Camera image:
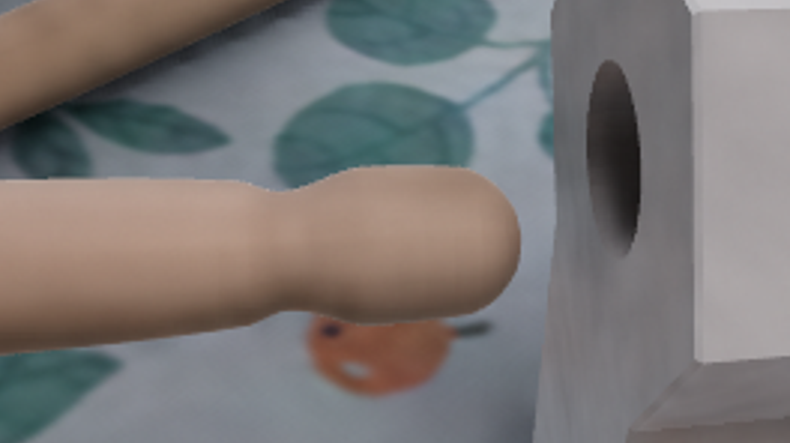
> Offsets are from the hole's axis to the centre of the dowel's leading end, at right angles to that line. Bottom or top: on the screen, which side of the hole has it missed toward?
bottom

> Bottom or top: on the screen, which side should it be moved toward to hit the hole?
top

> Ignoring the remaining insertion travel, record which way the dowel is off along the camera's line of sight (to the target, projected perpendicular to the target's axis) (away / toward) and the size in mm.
Away, 6.9 mm
